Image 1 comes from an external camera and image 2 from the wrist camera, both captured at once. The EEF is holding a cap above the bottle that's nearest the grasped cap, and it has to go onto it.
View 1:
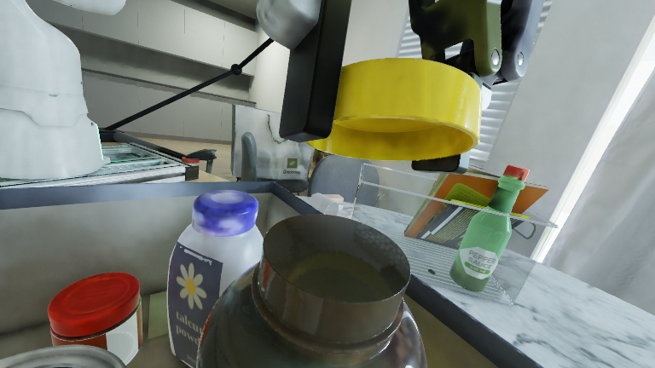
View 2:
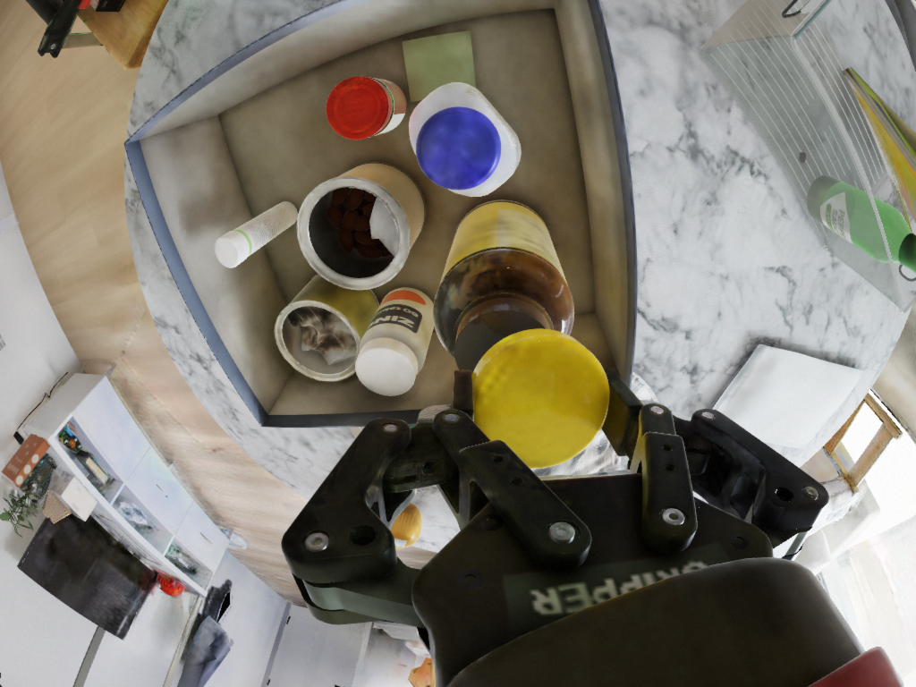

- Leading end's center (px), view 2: (535, 394)
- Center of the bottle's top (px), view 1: (338, 245)
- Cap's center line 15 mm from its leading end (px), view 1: (386, 104)
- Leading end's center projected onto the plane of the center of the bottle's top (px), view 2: (531, 347)
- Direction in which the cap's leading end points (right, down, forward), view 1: [-0.09, 0.99, -0.06]
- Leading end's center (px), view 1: (382, 146)
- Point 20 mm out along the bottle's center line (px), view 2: (504, 380)
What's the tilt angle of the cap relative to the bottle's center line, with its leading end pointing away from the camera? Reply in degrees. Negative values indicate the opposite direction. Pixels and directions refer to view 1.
-19
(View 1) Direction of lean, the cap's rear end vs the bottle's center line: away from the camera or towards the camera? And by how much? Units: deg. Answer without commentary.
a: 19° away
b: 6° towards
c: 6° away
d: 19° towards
a
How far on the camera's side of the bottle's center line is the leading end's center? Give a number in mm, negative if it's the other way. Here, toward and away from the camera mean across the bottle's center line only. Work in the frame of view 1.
-12.3
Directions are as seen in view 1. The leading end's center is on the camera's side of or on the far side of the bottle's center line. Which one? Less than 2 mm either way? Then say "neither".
Far side
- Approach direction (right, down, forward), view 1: [-0.19, 0.94, 0.28]
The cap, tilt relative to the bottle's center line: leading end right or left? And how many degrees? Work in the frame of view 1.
Right, 9°
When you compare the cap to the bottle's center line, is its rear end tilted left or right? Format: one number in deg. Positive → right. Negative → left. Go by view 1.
-9
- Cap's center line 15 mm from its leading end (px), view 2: (541, 408)
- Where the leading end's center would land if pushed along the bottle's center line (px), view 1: (359, 234)
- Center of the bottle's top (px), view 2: (504, 355)
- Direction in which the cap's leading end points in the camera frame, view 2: [0.02, -0.24, 0.97]
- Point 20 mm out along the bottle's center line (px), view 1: (351, 190)
